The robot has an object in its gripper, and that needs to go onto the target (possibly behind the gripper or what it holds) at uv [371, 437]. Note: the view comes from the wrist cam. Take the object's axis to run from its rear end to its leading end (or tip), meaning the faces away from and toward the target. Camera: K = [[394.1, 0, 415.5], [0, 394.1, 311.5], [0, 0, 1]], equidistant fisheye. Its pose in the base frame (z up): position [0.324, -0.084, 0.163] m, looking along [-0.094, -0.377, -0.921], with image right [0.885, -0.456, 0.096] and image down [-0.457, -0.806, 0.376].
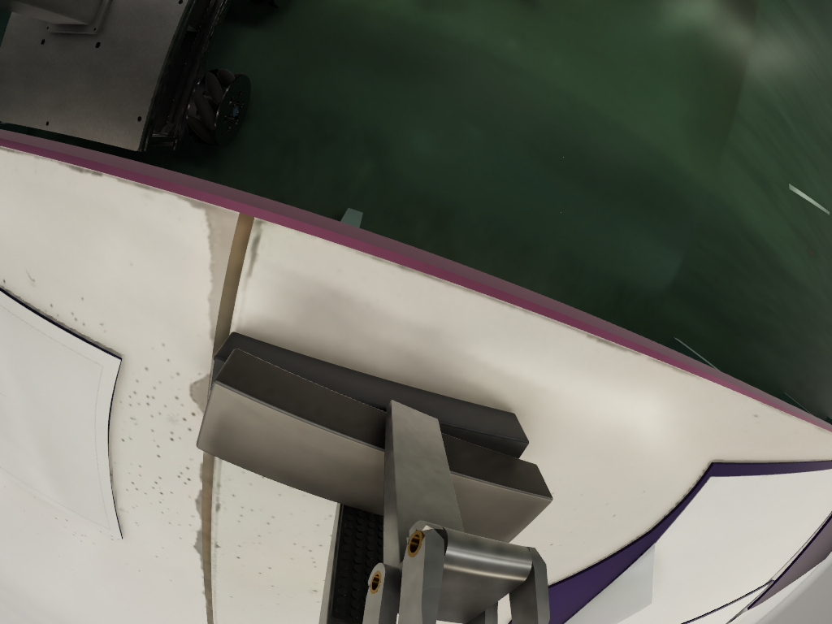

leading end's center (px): [385, 446]
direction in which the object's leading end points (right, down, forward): [-0.10, -0.38, 0.92]
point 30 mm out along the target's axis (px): [372, 486]
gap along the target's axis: 4.8 mm
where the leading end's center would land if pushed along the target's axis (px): [385, 439]
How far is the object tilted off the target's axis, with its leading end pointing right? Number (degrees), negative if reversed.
0
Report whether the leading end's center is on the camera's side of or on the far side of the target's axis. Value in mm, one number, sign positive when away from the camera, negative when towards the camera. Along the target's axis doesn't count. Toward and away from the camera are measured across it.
1.6
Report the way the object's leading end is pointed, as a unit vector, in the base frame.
[0.00, 0.00, -1.00]
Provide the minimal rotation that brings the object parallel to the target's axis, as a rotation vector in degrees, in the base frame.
[0, 0, 0]
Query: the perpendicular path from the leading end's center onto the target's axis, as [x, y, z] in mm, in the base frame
[-4.7, 4.4, 0.0]
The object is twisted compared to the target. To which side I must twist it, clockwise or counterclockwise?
Counterclockwise
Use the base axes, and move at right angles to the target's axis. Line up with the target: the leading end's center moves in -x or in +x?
-x
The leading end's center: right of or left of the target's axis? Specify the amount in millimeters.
right, 6.3 mm
